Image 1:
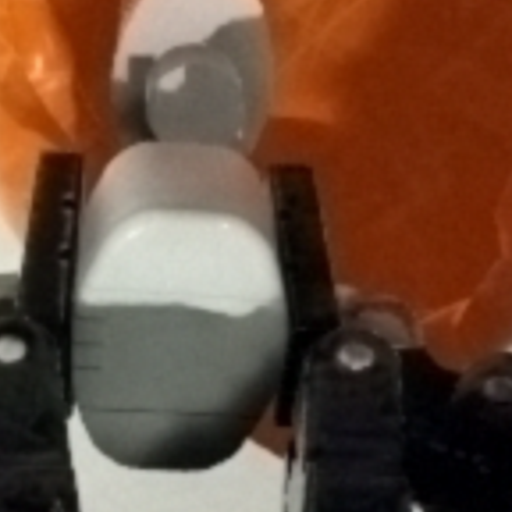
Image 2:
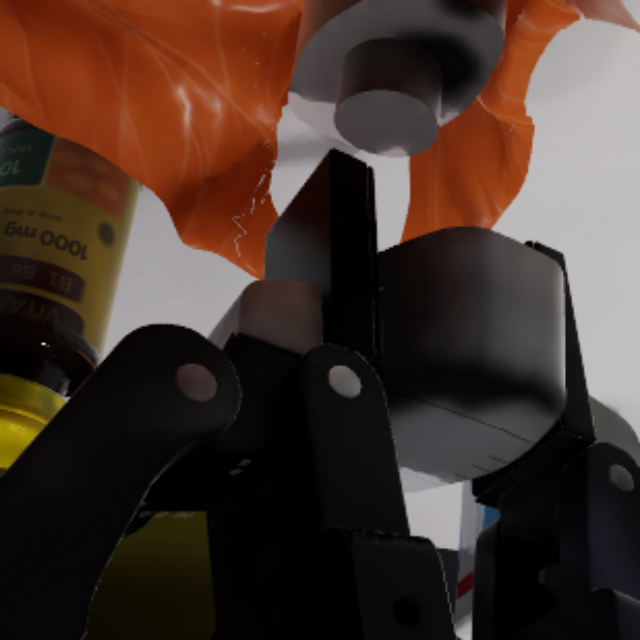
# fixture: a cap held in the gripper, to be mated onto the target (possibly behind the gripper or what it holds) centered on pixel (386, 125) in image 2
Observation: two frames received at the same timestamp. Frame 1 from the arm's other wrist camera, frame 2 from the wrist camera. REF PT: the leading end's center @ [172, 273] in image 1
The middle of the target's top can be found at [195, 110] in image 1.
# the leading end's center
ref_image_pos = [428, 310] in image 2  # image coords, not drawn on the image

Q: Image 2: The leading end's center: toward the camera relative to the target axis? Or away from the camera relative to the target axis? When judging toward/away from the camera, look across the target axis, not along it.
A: Toward

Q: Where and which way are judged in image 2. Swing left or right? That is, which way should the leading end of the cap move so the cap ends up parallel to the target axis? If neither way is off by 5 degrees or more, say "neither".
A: neither

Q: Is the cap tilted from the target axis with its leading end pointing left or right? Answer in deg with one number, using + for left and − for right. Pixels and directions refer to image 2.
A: 1.0

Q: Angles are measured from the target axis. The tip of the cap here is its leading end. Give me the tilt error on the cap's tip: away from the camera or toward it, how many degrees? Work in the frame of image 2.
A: Away from the camera, 1.8°

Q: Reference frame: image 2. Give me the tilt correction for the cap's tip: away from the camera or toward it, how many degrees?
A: Toward the camera, 1.8°

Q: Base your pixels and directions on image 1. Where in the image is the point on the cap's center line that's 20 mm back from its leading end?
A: [176, 353]

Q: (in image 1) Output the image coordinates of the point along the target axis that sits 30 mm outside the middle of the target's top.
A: [204, 185]

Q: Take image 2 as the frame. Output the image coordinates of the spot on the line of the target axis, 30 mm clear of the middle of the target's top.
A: [370, 274]

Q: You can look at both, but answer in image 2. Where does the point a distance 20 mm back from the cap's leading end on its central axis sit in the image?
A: [421, 432]

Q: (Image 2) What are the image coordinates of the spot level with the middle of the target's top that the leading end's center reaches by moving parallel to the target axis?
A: [444, 104]

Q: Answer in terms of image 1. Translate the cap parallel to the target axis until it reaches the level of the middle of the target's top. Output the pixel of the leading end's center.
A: [166, 162]

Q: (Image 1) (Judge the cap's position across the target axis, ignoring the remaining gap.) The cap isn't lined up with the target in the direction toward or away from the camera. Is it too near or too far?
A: Too far
